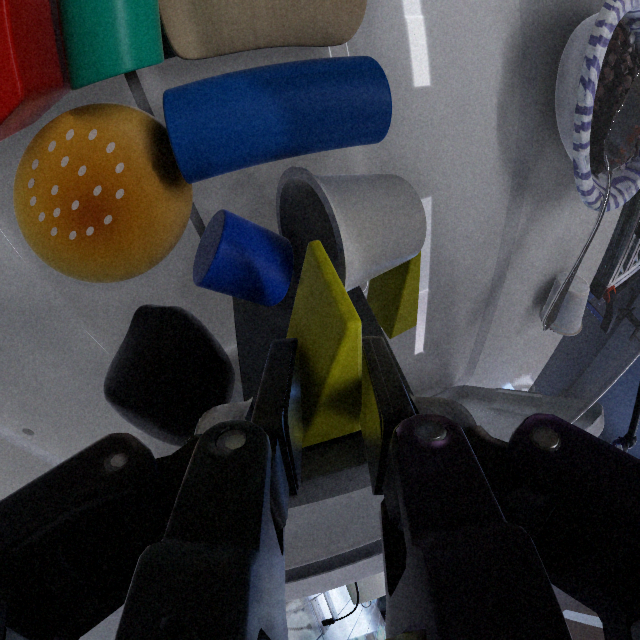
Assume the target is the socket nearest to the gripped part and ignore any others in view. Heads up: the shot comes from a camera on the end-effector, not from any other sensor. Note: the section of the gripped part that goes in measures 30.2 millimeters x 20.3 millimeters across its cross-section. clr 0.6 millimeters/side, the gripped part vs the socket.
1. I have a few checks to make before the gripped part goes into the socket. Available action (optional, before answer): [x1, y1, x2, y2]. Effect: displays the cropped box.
[170, 250, 440, 520]
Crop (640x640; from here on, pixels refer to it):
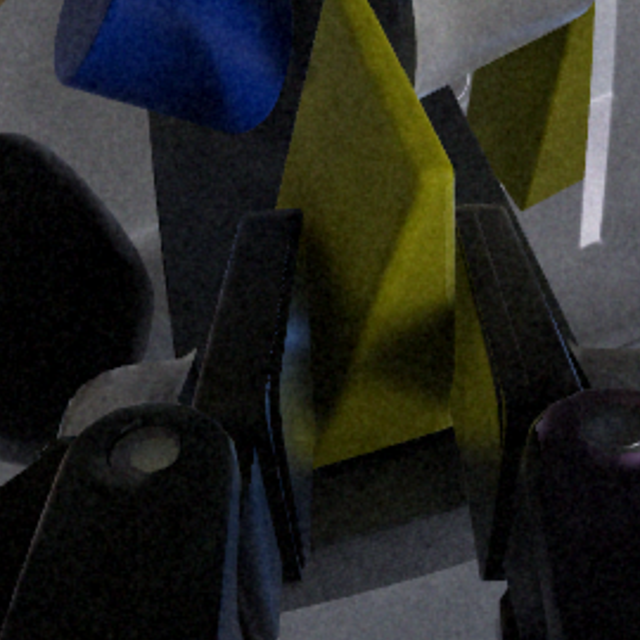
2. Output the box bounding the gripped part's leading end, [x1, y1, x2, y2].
[257, 247, 457, 474]
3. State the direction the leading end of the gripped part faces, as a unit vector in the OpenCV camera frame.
[0.13, 0.68, 0.73]
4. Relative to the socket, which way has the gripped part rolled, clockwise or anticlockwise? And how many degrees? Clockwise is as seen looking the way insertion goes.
Anticlockwise, 1°
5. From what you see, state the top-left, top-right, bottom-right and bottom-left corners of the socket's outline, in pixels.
(271, 282), (411, 242), (483, 432), (319, 480)
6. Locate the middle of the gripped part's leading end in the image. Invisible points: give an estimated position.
(349, 352)
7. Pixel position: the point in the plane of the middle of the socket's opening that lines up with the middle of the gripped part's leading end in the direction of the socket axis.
(351, 357)
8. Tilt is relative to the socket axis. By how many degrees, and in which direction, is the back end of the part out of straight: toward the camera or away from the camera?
2°, away from the camera
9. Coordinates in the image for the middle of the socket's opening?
(369, 353)
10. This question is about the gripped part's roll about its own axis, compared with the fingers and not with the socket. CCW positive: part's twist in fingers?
+13°
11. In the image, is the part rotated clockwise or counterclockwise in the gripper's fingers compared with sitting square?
counterclockwise
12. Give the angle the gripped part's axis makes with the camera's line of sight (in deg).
30°
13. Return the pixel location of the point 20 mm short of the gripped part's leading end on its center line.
(326, 266)
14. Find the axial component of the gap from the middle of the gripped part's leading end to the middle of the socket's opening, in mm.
1.5 mm
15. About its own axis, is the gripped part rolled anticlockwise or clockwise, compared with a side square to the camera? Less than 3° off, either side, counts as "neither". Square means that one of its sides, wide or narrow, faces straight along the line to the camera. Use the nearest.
neither
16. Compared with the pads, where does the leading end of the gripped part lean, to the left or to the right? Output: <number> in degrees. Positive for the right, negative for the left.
6
